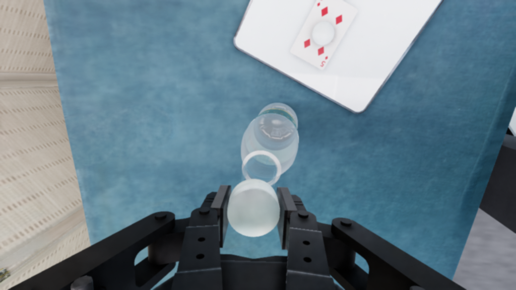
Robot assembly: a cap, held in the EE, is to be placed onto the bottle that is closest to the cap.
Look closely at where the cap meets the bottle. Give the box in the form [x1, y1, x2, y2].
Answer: [200, 150, 300, 250]
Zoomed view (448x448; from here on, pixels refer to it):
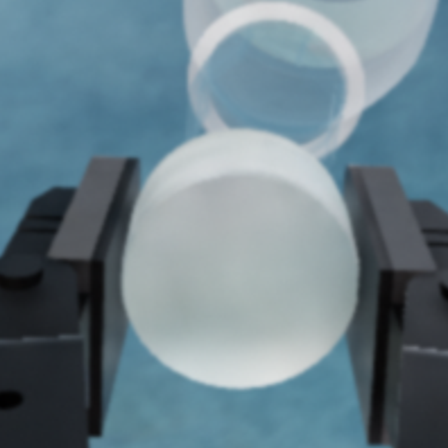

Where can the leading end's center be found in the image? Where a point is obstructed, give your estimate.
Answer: (240, 227)

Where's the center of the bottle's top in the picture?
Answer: (260, 127)

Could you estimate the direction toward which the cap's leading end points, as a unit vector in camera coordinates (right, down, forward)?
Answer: [-0.02, -0.22, 0.98]

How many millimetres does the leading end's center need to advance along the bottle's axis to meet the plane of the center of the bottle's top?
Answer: 17.8 mm

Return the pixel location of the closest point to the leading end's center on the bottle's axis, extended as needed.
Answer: (242, 178)

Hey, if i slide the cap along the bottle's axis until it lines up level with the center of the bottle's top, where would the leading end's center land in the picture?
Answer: (258, 171)

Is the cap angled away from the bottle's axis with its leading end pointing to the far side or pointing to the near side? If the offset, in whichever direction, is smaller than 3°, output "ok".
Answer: Far side

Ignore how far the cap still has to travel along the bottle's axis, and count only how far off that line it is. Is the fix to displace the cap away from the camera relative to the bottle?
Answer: No

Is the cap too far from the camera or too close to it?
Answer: Too far from the camera, by 7.6 mm.

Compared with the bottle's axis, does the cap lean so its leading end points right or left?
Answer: Left

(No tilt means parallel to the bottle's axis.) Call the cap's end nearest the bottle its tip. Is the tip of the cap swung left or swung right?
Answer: It's swung left.
